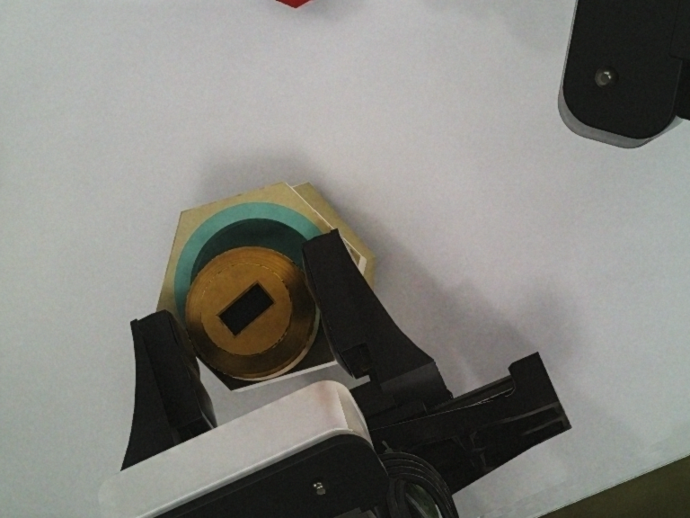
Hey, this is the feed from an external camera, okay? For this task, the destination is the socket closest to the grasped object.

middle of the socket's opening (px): [257, 285]
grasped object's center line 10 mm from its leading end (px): [249, 311]
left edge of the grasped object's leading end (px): [189, 315]
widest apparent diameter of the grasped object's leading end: 132 px
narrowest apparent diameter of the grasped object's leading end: 128 px
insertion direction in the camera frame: [0.10, 0.07, 0.99]
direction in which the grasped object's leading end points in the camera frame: [0.13, 0.13, 0.98]
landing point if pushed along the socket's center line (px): [255, 315]

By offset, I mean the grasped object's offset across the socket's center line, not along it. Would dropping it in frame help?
No

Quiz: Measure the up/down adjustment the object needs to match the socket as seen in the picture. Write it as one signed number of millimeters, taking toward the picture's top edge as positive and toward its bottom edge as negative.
+10 mm

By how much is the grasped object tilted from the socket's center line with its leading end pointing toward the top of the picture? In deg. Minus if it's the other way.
-4

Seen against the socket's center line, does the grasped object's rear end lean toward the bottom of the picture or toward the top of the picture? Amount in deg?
4° up

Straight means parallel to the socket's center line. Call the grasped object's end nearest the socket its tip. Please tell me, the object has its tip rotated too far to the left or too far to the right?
Too far to the right.

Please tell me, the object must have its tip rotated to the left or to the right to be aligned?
To the left.
